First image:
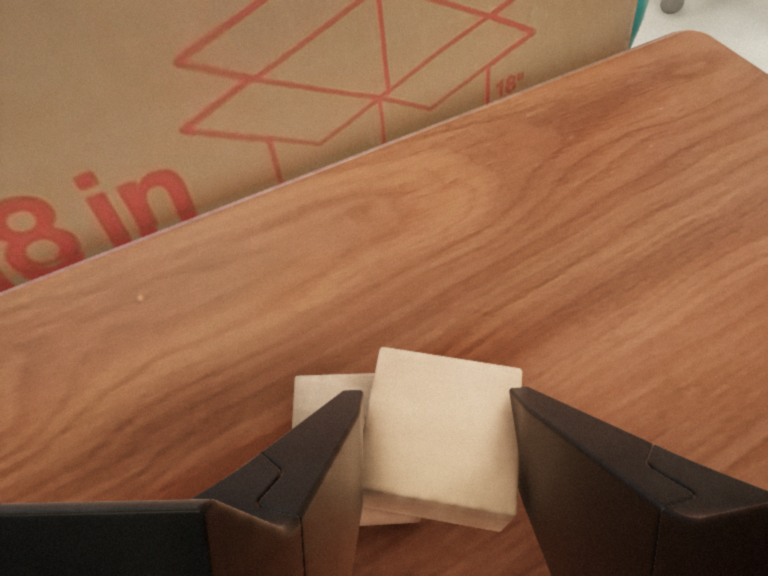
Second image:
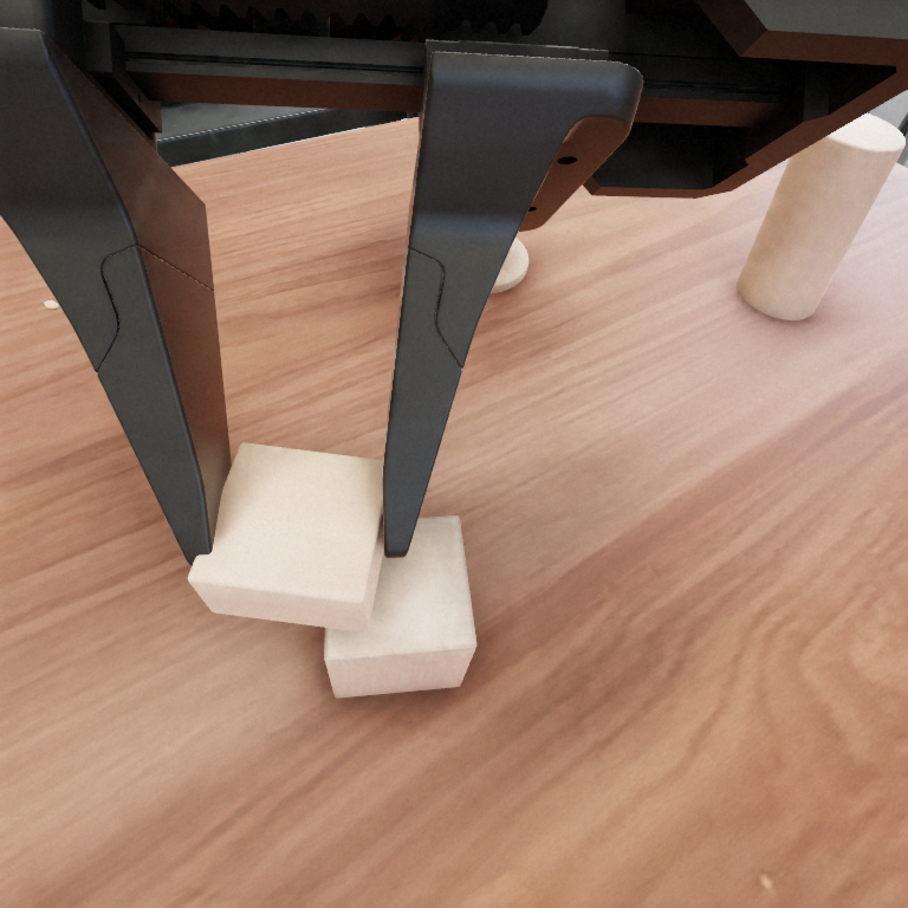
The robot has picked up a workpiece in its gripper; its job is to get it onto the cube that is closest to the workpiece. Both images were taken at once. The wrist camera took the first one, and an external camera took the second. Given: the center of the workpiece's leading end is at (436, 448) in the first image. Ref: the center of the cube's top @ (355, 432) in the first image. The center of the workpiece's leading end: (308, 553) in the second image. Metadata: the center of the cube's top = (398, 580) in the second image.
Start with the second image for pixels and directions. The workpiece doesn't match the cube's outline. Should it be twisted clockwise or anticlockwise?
anticlockwise

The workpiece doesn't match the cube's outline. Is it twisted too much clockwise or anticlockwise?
clockwise

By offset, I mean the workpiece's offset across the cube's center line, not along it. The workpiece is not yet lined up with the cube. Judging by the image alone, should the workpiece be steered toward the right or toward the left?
Toward the right

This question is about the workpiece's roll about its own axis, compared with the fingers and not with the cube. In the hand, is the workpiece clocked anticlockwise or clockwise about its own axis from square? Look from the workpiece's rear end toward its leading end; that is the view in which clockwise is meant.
clockwise

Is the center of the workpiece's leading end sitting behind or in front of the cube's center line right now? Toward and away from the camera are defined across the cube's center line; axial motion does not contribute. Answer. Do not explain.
behind
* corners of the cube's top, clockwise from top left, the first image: (294, 374), (415, 369), (424, 499), (286, 504)
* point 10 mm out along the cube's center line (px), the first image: (352, 417)
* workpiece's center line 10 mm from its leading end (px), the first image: (439, 433)
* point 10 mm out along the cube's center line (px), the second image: (398, 558)
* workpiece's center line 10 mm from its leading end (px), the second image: (301, 529)
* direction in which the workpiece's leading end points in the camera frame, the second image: [-0.08, 0.58, 0.81]
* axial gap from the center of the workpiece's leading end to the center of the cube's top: 4 mm
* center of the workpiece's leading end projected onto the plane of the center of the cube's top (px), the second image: (310, 561)
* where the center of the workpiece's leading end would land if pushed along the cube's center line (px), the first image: (435, 454)

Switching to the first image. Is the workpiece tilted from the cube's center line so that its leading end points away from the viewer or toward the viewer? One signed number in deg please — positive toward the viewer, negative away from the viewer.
1

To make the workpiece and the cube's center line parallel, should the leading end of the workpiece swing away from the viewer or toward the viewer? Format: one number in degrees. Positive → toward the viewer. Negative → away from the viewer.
-1
